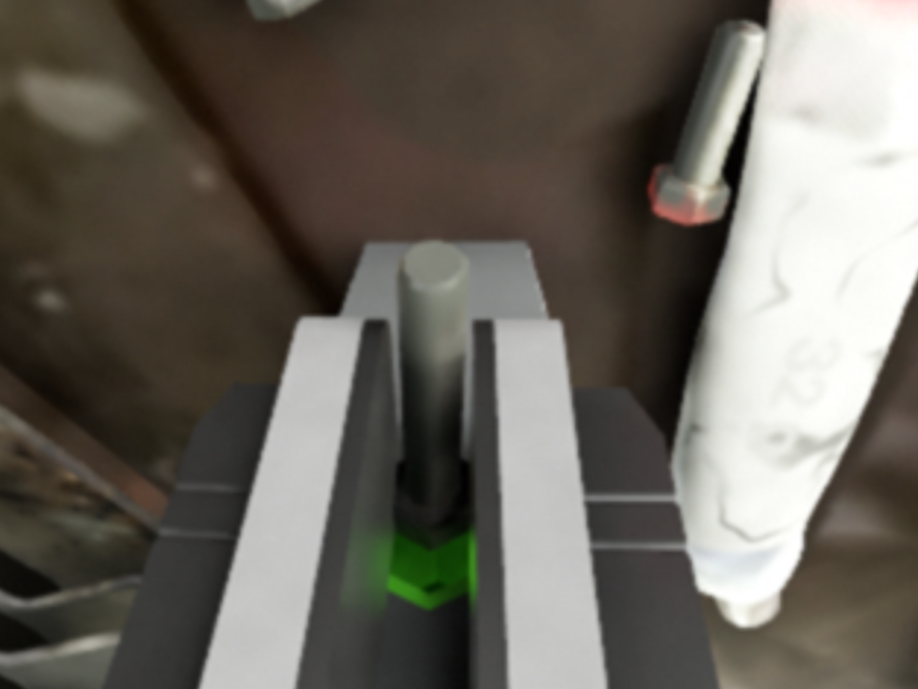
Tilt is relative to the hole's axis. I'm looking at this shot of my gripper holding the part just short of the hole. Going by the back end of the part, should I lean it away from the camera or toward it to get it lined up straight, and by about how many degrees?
Away from the camera, 4.8°
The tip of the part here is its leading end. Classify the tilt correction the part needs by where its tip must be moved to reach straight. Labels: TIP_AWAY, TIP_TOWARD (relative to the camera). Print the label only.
TIP_TOWARD
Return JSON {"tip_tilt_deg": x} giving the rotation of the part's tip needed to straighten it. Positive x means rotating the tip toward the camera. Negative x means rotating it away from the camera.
{"tip_tilt_deg": 4.8}
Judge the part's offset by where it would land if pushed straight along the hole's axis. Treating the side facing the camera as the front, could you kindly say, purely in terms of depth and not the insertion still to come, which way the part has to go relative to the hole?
Toward the front
